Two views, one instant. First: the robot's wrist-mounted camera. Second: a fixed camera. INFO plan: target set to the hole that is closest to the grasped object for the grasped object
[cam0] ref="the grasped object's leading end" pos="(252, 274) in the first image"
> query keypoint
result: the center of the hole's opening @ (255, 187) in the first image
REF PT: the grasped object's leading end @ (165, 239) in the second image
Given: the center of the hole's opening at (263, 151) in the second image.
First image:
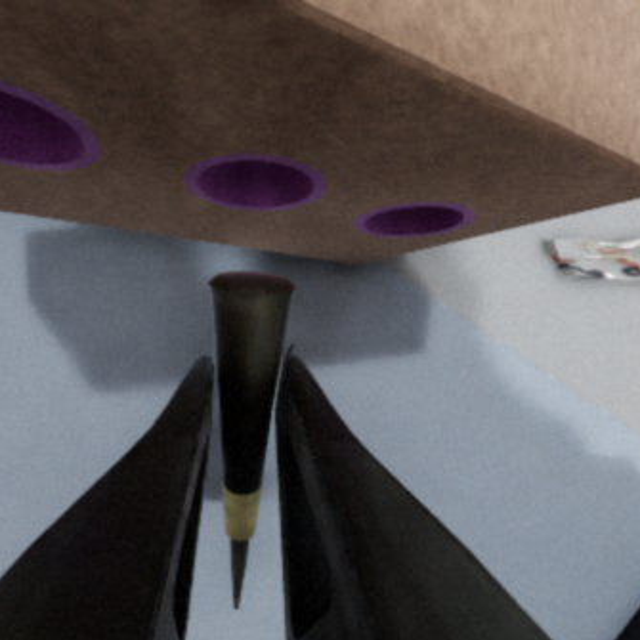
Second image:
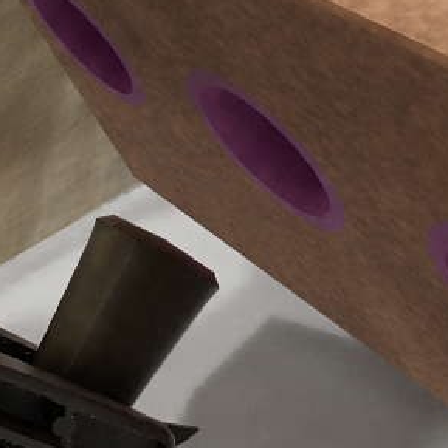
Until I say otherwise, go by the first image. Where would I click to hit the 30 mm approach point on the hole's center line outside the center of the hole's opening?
(250, 334)
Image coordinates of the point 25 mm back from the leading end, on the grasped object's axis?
(247, 382)
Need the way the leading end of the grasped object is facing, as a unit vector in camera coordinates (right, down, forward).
[0.06, -0.91, -0.41]
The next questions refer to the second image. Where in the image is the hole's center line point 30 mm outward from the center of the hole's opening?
(100, 307)
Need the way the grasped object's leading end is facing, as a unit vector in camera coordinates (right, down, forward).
[0.50, -0.86, -0.03]
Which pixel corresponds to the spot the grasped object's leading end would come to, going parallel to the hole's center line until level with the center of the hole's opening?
(260, 148)
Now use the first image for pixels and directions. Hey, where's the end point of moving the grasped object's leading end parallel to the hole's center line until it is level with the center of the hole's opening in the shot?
(255, 186)
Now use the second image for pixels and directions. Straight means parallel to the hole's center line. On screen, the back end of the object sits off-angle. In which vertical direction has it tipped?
Down
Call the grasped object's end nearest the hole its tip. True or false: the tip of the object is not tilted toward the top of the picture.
False
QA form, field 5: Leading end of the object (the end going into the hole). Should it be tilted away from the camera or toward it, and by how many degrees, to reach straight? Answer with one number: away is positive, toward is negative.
8°
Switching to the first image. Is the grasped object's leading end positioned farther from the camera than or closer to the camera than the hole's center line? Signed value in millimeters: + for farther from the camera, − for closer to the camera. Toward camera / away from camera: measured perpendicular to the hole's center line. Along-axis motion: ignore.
-1
